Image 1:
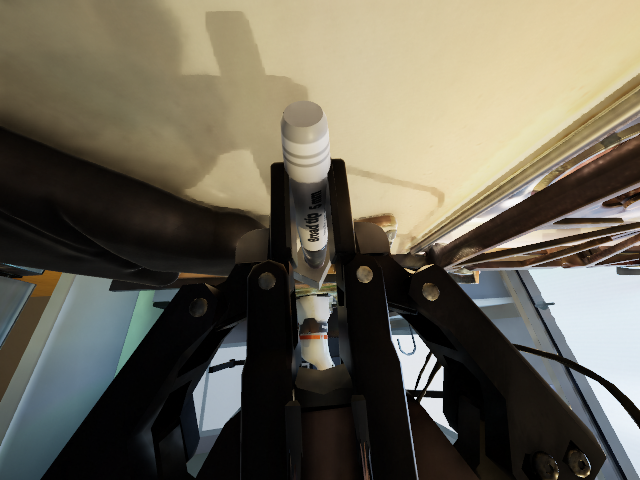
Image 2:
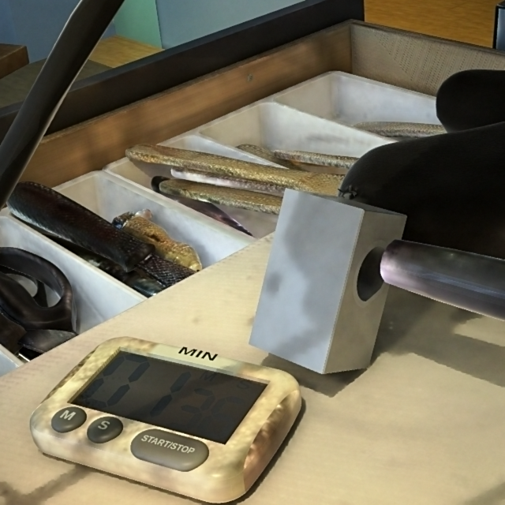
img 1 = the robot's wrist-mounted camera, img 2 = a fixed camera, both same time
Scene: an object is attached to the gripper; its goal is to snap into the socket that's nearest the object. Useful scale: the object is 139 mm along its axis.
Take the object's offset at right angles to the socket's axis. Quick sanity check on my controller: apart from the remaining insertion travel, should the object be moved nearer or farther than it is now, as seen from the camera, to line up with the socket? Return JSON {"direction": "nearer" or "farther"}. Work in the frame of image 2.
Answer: {"direction": "farther"}

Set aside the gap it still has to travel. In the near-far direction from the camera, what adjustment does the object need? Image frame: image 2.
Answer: Move it farther from the camera.

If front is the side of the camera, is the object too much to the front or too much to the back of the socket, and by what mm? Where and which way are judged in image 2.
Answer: Too much to the front, 7.2 mm.

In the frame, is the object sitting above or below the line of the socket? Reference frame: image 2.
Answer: Above

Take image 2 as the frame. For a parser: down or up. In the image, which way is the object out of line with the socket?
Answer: up

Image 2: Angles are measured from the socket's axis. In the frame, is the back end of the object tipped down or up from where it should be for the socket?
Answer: up

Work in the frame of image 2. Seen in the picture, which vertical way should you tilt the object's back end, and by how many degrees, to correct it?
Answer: Down, 2.0°

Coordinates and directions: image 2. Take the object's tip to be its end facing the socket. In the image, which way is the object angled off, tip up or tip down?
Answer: Tip down
